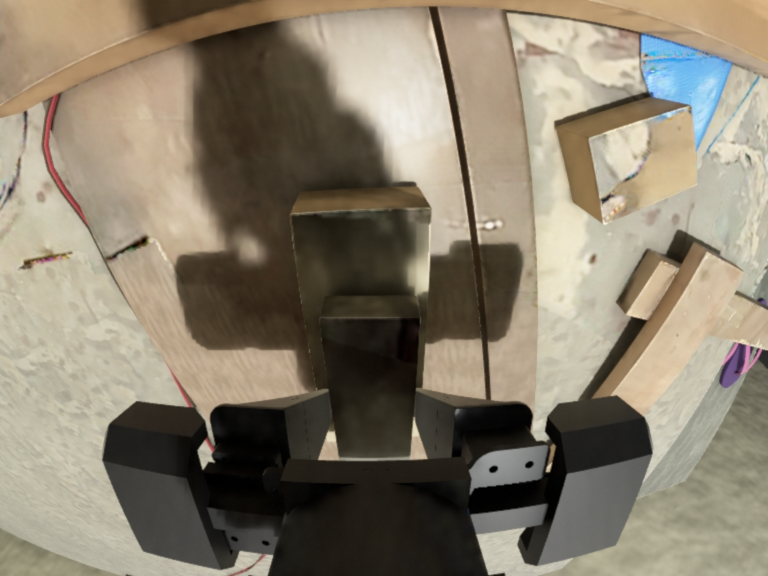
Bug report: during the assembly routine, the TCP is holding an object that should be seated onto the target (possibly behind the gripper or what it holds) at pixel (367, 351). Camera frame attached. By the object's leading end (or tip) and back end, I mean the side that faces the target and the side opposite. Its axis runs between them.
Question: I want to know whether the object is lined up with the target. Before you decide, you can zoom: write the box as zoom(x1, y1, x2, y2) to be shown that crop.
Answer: zoom(190, 150, 600, 560)
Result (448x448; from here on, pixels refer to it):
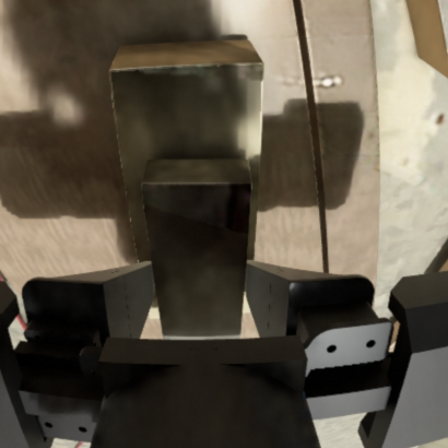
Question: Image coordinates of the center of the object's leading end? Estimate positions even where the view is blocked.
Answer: [200, 254]
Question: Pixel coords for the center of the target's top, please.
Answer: [194, 220]
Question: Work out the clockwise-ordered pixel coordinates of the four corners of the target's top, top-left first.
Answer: [106, 69], [265, 61], [251, 313], [148, 319]
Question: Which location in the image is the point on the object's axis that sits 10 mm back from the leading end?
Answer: [199, 269]
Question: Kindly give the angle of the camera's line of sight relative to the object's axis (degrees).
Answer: 45
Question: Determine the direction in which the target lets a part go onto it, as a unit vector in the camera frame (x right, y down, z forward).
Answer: [-0.08, -0.50, 0.86]
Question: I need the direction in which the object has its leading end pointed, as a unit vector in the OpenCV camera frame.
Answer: [0.00, -0.51, 0.86]
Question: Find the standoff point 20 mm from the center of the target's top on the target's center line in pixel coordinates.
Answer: [196, 250]
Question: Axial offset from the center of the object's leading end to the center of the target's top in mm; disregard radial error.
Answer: 3.8 mm
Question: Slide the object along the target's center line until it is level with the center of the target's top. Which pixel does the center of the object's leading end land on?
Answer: [199, 248]
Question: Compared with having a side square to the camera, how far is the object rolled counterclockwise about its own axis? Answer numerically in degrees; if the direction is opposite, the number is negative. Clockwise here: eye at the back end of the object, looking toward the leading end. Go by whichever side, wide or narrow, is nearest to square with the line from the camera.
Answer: 2
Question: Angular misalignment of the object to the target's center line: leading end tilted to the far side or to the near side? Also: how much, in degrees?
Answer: 0°
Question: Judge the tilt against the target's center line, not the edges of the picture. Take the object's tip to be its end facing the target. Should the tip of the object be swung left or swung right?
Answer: It should be swung left.
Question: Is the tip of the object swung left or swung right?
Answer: It's swung right.
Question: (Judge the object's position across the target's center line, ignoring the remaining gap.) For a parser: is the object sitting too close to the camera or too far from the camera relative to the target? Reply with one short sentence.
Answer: It is too far from the camera.
